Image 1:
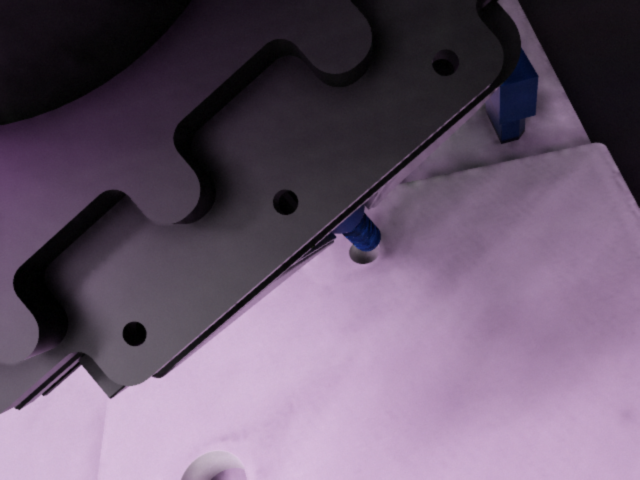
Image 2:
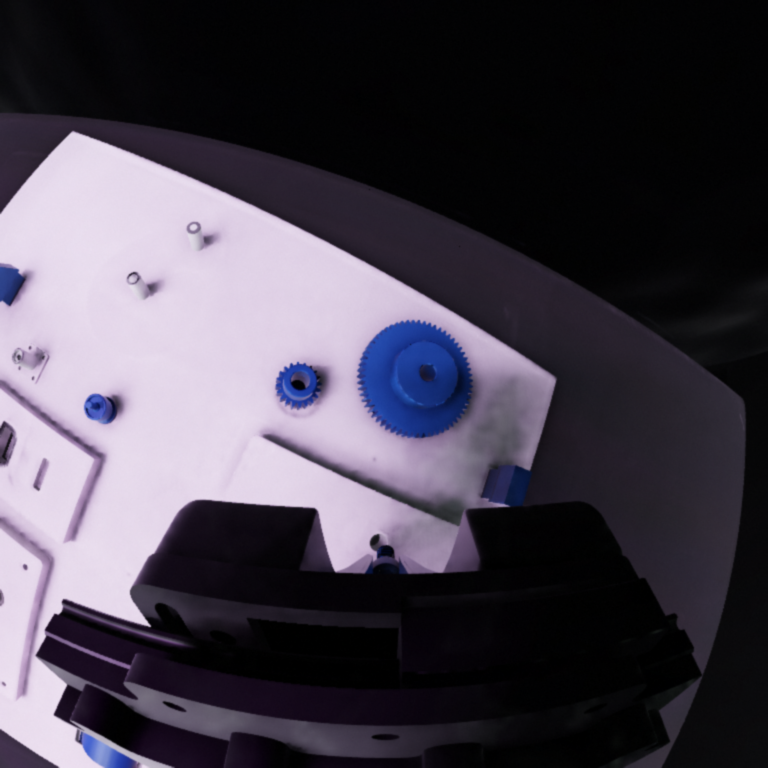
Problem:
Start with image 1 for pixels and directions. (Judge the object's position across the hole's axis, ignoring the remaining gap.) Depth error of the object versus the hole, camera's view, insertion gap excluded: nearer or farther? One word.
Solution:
nearer
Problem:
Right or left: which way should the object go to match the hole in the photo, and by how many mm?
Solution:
Left, 1.7 mm
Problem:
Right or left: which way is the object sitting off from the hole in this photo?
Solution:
right
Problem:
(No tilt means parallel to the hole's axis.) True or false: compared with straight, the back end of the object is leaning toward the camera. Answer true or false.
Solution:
true
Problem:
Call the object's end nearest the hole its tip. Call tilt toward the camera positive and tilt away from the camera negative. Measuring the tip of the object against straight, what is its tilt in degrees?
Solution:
-13°
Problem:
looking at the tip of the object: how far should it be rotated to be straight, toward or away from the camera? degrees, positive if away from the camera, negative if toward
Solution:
-13°
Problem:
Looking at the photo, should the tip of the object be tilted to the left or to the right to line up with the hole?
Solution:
To the left.
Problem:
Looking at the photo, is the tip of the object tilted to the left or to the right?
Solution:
To the right.
